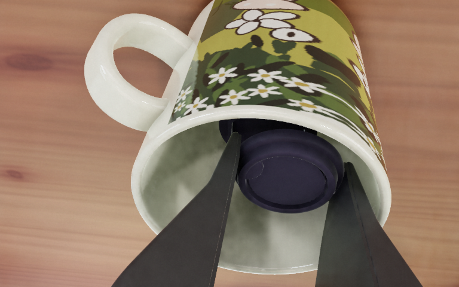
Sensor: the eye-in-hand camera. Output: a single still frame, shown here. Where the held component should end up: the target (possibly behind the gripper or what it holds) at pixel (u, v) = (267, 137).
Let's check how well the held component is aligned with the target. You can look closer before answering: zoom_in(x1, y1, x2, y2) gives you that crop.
zoom_in(200, 80, 400, 280)
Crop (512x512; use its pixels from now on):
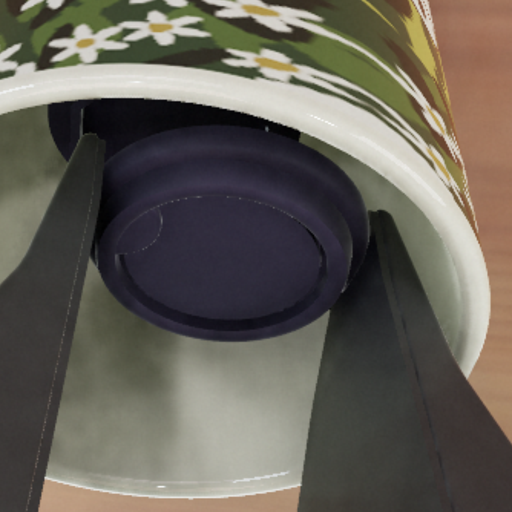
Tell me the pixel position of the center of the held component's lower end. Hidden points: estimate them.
(223, 224)
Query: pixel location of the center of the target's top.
(171, 147)
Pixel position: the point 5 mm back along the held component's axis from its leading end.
(221, 255)
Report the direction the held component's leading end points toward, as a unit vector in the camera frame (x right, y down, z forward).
[0.13, -0.73, 0.67]
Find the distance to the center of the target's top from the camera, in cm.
19.2 cm
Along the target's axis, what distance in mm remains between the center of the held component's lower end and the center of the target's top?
18.2 mm
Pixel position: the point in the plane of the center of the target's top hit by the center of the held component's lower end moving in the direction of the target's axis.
(228, 124)
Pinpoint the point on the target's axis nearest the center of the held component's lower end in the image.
(162, 246)
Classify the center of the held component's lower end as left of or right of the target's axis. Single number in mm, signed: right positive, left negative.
7.6
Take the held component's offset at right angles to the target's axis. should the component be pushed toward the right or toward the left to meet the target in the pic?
toward the left
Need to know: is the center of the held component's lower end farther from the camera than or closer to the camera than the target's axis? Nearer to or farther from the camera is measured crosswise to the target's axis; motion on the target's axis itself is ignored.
Closer
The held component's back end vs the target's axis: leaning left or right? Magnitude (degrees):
Left, 1.0 deg
